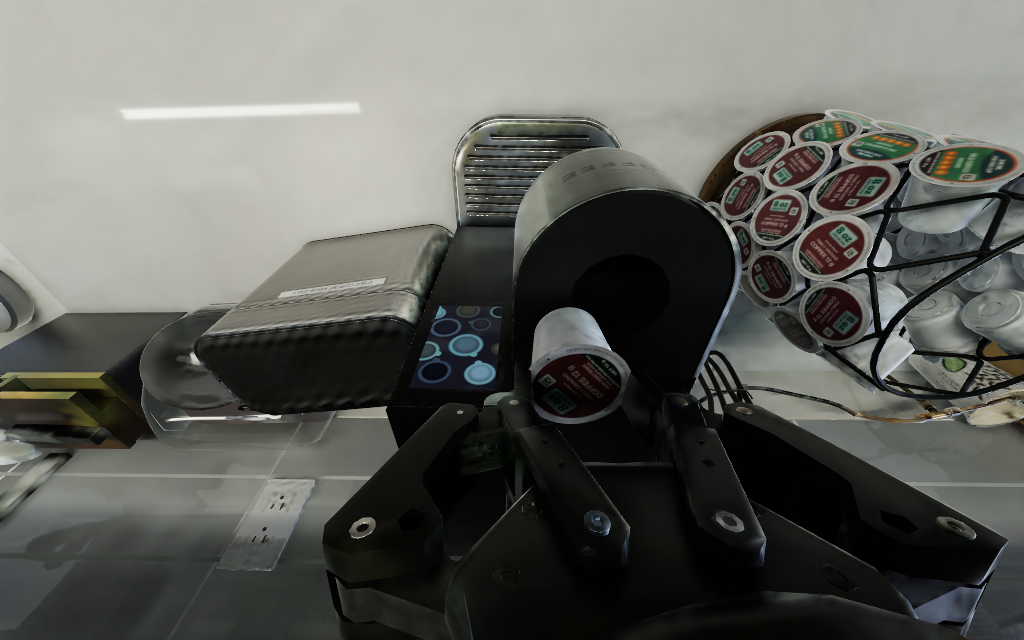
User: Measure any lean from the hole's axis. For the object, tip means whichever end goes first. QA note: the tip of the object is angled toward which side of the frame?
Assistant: Left

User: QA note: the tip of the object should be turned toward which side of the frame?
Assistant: Right

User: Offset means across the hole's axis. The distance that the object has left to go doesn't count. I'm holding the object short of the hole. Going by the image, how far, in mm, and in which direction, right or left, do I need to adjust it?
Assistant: 34 mm, right

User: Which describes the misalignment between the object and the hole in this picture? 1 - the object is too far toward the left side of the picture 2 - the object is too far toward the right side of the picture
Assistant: 1

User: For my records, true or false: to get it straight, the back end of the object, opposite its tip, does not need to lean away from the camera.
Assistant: False

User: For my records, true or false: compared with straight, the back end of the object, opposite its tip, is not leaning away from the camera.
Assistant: True

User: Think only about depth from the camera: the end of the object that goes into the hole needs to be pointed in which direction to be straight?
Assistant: Toward the camera

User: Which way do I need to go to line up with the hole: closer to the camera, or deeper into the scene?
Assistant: Closer to the camera.

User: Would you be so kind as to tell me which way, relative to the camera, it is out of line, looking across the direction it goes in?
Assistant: Away from the camera

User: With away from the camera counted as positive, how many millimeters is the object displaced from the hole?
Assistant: 6 mm
